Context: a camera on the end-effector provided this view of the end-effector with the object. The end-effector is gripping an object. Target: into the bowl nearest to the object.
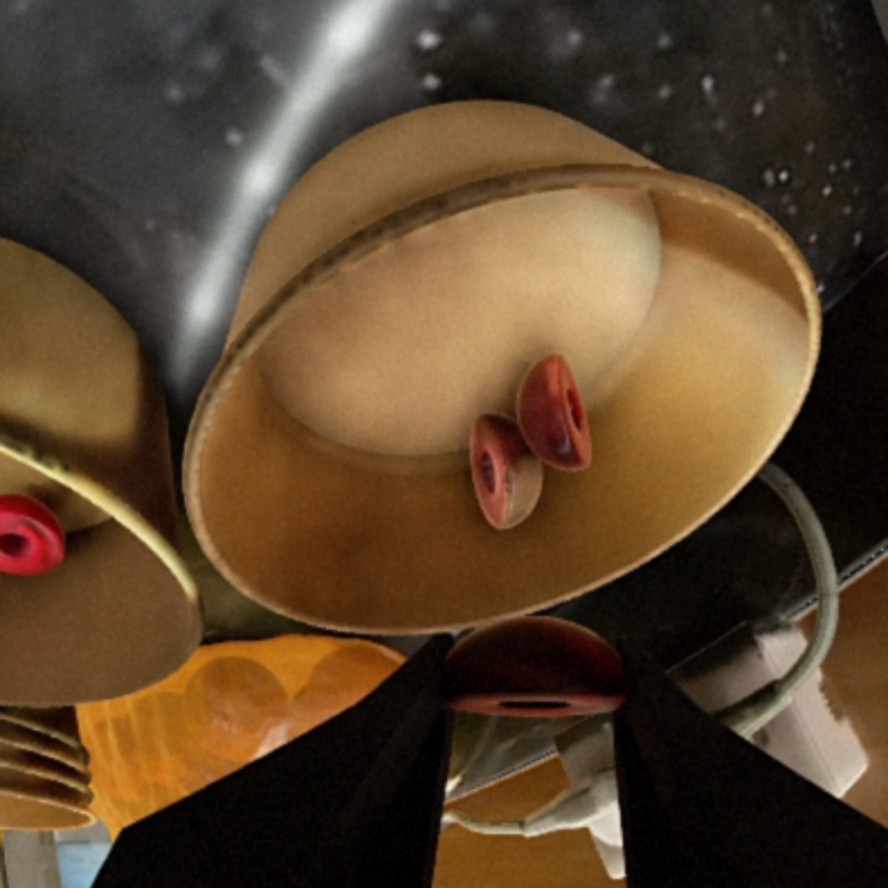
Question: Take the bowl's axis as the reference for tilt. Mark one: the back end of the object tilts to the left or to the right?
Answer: left
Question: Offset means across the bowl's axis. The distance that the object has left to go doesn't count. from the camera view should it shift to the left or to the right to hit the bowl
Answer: to the right
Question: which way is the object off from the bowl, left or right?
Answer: left
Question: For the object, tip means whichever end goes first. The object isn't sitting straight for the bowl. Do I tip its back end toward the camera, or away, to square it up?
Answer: Toward
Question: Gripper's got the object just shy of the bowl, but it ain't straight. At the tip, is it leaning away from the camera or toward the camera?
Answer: Toward
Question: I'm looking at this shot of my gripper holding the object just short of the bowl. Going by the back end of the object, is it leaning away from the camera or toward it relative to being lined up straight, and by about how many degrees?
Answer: Away from the camera, 2°
